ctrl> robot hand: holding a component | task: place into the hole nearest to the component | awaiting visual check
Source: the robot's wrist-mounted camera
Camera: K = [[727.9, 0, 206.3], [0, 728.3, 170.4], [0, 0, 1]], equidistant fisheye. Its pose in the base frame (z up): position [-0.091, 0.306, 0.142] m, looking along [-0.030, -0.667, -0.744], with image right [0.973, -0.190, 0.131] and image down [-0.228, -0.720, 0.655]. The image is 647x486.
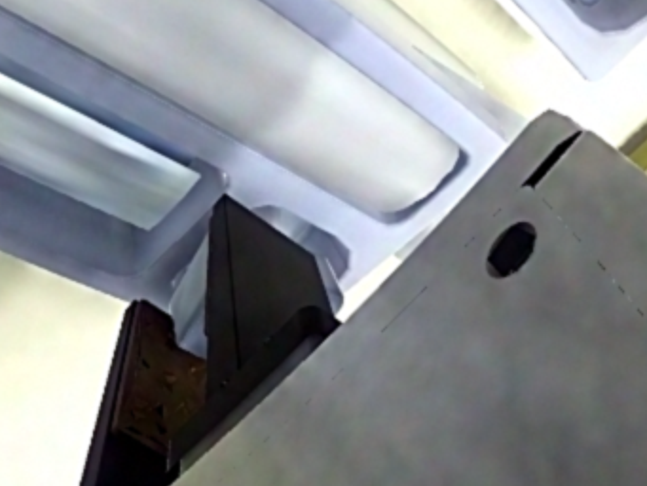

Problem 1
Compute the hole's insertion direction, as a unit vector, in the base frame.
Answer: [0.00, 0.00, -1.00]
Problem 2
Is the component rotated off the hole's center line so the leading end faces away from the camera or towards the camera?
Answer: Away
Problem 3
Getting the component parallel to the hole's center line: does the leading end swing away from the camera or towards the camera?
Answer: Towards
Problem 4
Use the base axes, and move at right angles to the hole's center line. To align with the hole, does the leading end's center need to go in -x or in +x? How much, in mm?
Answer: +x, 4 mm
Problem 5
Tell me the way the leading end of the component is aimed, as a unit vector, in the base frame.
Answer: [-0.05, -0.19, -0.98]
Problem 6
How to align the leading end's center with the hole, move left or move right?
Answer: Right
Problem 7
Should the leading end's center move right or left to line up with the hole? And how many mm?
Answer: Right, 4 mm
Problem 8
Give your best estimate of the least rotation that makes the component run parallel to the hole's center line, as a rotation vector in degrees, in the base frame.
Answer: [11, -3, 0]
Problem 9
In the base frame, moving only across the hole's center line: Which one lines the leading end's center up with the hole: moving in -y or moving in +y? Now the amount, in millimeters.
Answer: -y, 4 mm
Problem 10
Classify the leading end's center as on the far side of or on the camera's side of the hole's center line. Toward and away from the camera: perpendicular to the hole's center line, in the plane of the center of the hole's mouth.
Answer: Camera's side
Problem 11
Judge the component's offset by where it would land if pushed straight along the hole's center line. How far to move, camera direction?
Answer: 4 mm away from the camera.
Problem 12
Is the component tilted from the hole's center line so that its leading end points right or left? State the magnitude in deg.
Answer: Left, 3.0°
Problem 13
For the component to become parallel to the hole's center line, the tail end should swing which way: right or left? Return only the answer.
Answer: Left
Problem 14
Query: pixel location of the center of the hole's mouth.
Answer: [263, 272]
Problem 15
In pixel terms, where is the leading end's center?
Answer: [247, 280]
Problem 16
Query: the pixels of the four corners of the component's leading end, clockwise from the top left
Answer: [213, 217], [329, 254], [276, 334], [165, 305]
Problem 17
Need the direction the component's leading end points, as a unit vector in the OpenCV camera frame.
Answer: [-0.14, -0.49, 0.86]
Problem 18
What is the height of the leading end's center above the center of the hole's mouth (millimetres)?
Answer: 5 mm
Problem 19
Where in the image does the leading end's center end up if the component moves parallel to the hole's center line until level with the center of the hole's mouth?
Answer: [244, 265]
